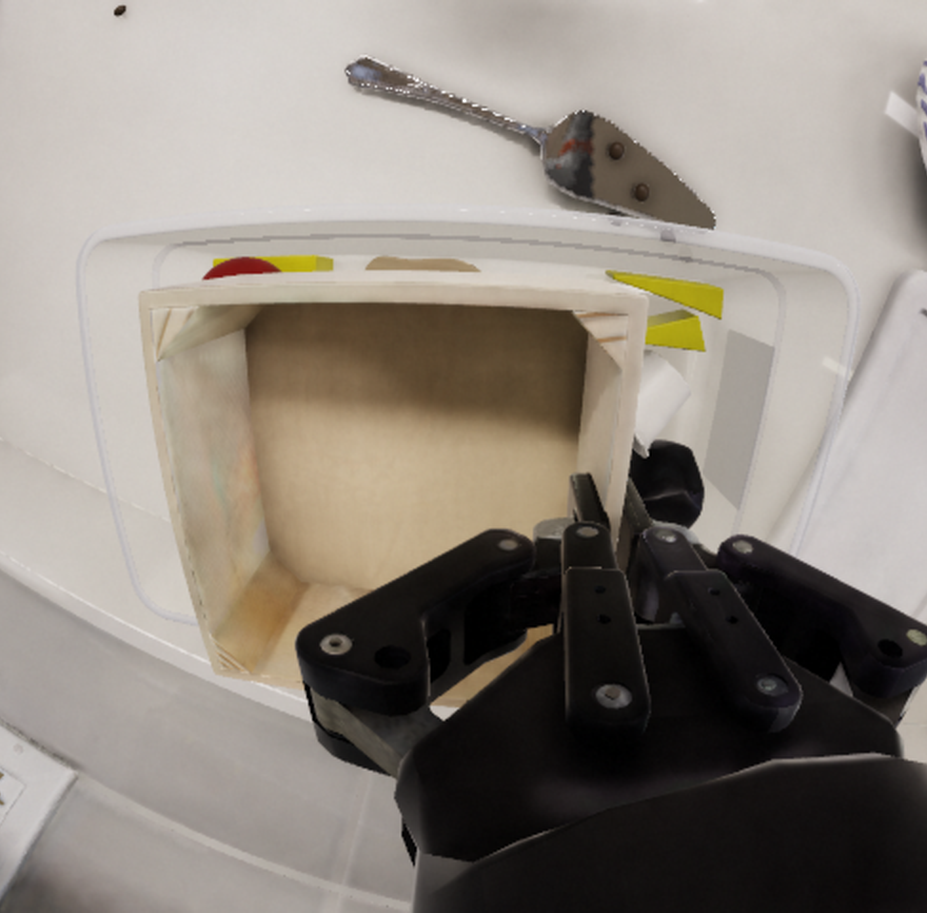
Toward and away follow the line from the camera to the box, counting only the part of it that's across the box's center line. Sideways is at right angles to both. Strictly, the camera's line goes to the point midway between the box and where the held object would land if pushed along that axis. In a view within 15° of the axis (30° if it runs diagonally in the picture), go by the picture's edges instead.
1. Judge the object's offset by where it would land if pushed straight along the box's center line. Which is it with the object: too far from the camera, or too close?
Too close to the camera, 9 mm.
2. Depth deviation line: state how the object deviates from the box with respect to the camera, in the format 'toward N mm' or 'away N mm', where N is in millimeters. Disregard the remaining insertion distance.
toward 9 mm
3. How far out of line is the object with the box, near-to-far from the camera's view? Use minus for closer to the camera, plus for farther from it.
-9 mm
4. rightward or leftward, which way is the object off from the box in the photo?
leftward
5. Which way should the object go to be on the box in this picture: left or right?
right
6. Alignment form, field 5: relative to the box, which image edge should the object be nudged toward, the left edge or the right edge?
Right edge
